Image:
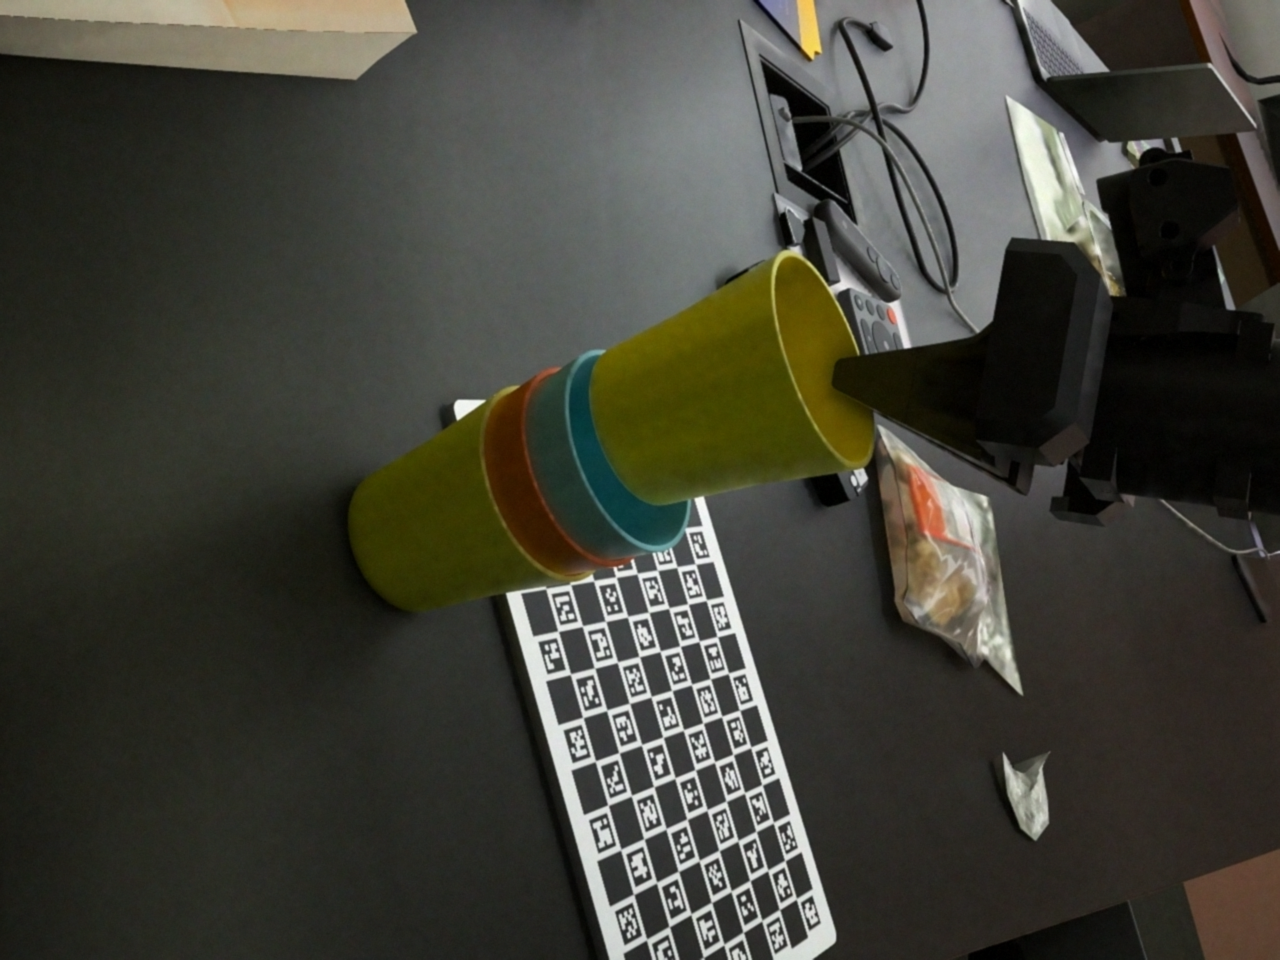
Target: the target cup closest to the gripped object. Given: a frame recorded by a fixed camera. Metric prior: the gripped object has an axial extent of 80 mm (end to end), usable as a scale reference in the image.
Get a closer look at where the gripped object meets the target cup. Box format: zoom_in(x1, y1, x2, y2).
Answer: zoom_in(440, 210, 830, 600)
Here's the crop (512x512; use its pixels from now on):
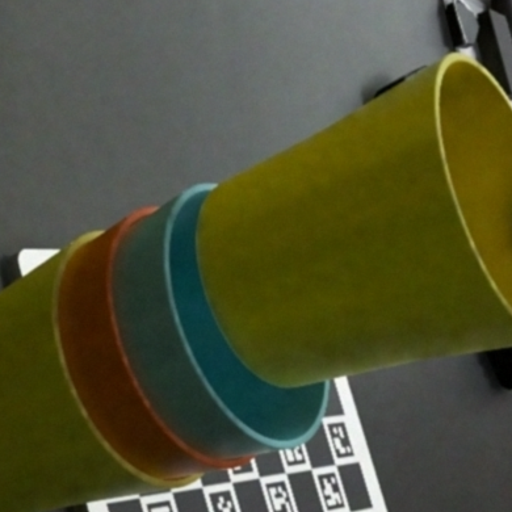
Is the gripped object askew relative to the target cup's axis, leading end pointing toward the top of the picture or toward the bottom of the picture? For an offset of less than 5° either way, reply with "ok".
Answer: ok
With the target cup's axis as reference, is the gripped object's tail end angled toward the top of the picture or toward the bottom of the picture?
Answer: Down
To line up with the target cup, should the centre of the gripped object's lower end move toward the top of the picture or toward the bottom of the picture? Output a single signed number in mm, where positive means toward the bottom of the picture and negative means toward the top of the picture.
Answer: 6.8
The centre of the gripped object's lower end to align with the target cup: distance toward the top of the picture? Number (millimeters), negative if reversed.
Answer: -6.8
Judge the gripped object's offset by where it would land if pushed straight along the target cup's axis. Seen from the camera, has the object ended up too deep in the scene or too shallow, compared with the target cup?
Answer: Too shallow
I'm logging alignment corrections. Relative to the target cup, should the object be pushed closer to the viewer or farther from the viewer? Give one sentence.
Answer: It should be pushed farther from the viewer.
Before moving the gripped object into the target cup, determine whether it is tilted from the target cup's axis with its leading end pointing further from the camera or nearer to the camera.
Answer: Nearer
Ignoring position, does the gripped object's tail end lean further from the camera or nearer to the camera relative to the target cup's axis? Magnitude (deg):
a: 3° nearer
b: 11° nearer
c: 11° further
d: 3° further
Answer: d
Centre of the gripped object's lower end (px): [247, 289]
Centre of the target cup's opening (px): [251, 314]
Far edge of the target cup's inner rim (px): [308, 290]
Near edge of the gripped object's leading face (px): [204, 306]
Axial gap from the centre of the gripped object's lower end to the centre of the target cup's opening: 3.2 mm
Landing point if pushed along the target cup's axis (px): [238, 292]
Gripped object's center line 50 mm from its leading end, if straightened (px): [399, 227]
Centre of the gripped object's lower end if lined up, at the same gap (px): [260, 310]
